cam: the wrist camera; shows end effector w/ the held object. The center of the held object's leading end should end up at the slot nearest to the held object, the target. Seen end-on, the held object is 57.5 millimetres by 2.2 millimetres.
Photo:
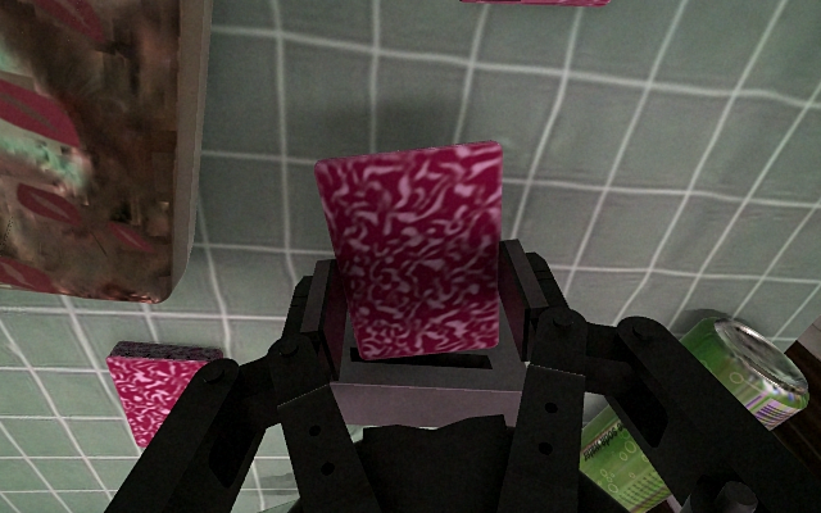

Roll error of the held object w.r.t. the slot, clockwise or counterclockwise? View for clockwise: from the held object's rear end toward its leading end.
clockwise
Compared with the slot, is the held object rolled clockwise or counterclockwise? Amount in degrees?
clockwise, 1.6°
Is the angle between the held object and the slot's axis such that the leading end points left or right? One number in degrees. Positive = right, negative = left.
14.6
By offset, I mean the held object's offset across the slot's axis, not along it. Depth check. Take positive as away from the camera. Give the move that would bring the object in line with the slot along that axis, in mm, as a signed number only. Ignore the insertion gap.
+6.1
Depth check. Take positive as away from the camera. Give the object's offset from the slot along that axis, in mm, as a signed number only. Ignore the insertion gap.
-6.1
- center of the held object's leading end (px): [428, 353]
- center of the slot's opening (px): [421, 358]
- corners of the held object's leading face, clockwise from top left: [362, 358], [494, 345], [495, 349], [362, 362]
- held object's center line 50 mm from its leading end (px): [417, 255]
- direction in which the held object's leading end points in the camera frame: [0.10, 0.81, 0.57]
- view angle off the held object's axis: 42.1°
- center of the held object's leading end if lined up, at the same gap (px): [426, 342]
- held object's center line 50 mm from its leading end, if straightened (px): [454, 257]
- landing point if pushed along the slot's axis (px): [423, 370]
